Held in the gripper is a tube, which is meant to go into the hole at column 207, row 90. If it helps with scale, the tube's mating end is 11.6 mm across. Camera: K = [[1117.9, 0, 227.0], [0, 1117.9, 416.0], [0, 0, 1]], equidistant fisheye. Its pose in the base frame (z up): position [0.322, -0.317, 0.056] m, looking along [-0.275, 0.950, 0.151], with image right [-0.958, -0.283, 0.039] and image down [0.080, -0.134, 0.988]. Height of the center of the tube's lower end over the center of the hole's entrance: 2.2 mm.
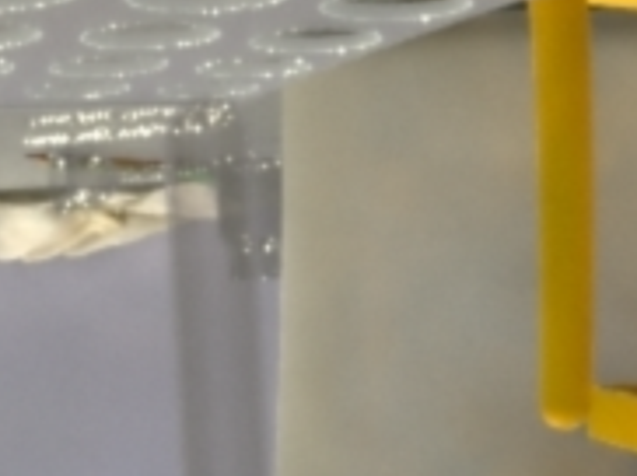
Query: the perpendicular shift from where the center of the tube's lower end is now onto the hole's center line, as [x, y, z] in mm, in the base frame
[-2.9, 8.8, 0.0]
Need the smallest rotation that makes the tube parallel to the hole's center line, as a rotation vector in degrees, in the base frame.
[-6, -1, 0]
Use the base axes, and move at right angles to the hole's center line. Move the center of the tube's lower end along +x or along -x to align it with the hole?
-x
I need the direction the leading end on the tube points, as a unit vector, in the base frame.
[-0.01, 0.10, -0.99]
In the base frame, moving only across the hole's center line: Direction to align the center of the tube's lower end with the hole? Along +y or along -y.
+y
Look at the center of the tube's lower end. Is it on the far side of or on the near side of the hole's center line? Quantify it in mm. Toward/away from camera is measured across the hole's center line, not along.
Unclear from this view: somewhere between 18.0 mm to the near side and 3.0 mm to the near side. A closer look or another angle would help.
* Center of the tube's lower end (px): [205, 97]
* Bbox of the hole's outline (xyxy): [159, 83, 256, 97]
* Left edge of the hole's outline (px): [158, 92]
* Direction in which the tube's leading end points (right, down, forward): [-0.05, -1.00, -0.05]
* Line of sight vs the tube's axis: 76°
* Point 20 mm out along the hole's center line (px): [213, 231]
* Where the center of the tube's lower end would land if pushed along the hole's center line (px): [204, 80]
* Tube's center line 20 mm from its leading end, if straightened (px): [211, 247]
